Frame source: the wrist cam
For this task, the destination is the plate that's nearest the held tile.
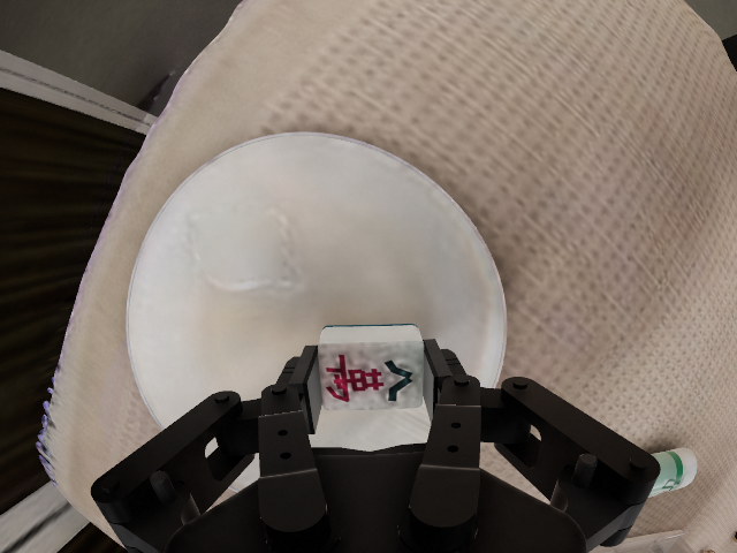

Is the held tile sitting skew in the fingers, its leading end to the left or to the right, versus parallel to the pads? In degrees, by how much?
1° left
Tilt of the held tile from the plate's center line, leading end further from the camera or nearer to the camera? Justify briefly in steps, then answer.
If it were straight, the held tile would be seen about 22° from end-on
It's seen about 28° from end-on
Its rear end leans 28 - 22 = 6° further from the camera, so its leading end points nearer to the camera
=> nearer
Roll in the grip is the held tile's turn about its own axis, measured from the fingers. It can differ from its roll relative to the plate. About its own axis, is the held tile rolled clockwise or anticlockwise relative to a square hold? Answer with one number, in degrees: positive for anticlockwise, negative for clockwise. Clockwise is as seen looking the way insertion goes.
-2
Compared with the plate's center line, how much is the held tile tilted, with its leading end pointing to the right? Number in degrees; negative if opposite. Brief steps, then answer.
Leading end at [371, 357]
10 mm back along its center line: [371, 368]
If it were straight, that would be at [371, 365]
The difference has a component of 0.9 px to the right
At about 2.34 px/mm, that's 0.9 / 2.34 = 0.4 mm
Its rear end leans asin(0.4 / 10) = 2° that way, so its leading end points to the left
=> -2
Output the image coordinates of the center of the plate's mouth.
[298, 333]
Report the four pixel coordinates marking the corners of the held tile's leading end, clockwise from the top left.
[321, 324], [419, 322], [416, 386], [326, 388]
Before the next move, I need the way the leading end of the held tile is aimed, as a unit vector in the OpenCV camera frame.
[-0.01, -0.26, 0.96]
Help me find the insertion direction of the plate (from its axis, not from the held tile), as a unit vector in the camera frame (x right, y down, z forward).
[0.00, -0.15, 0.99]
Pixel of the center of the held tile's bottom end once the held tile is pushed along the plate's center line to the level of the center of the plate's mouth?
[371, 344]
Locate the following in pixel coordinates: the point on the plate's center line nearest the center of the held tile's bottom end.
[292, 345]
